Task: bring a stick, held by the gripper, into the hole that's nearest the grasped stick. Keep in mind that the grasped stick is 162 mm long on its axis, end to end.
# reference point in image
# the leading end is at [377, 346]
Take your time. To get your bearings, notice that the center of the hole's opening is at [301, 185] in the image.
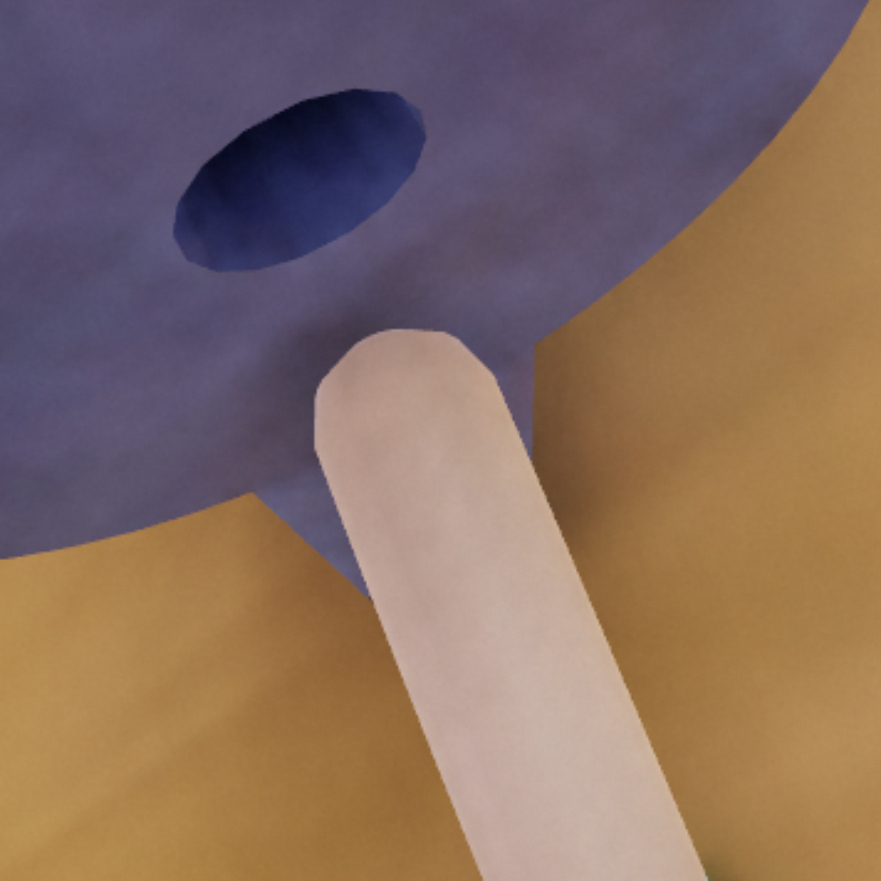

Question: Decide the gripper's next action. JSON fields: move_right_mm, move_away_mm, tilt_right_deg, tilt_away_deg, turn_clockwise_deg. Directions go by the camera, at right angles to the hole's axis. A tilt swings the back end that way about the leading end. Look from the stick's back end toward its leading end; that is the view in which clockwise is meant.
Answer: {"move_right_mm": 0.4, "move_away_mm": -9.2, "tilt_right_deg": 6, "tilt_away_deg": -1, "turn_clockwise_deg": 0}
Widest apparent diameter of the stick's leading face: 156 px
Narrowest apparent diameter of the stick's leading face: 62 px
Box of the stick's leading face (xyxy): [303, 304, 451, 386]
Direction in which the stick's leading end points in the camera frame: [-0.39, -0.89, 0.23]
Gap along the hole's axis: 0.003 m
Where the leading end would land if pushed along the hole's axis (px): [347, 291]
